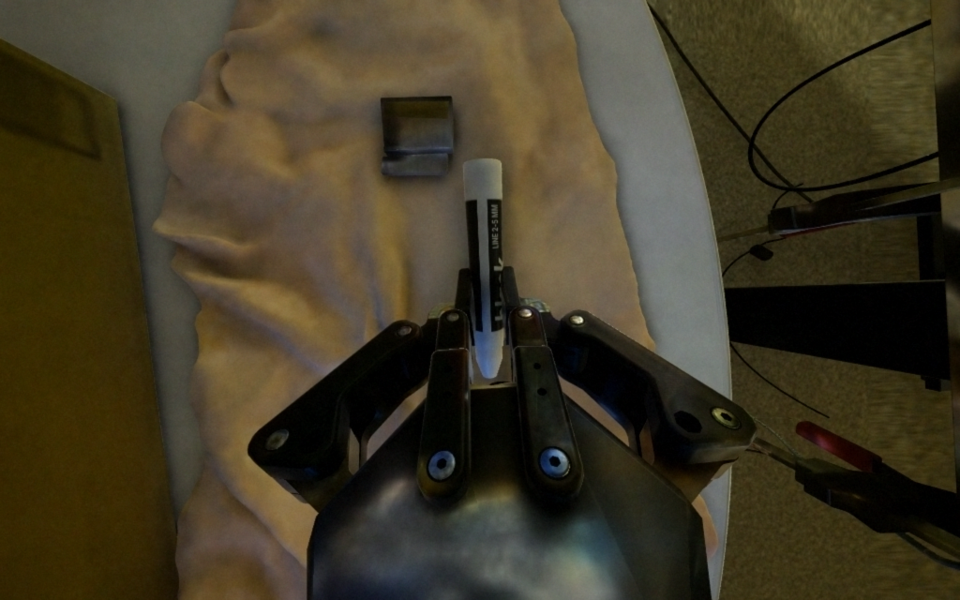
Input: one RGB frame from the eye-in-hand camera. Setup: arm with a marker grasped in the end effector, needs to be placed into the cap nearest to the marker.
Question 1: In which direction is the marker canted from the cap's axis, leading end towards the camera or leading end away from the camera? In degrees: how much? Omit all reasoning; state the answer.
Away, 15°

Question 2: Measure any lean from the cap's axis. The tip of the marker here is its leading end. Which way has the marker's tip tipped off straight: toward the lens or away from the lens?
Away from the lens, by 15°.

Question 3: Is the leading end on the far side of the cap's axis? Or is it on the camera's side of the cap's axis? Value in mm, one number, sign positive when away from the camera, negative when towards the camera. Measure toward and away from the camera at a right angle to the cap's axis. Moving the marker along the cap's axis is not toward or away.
-2

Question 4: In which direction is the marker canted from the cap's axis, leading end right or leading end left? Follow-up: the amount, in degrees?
Right, 1°

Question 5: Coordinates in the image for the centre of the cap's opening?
(502, 385)

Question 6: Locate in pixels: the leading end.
(489, 374)

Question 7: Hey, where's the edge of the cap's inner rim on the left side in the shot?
(489, 385)

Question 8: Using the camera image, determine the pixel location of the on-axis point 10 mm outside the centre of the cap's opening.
(502, 367)

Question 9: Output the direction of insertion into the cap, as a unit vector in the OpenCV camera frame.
[0.02, 1.00, 0.00]

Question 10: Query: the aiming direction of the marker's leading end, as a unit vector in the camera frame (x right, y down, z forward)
[0.04, 0.97, 0.25]

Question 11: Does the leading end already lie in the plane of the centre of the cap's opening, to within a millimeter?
No

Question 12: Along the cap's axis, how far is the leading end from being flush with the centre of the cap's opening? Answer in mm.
7 mm

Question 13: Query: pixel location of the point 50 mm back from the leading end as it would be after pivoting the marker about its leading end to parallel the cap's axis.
(488, 285)

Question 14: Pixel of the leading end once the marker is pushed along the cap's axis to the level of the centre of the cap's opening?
(489, 386)
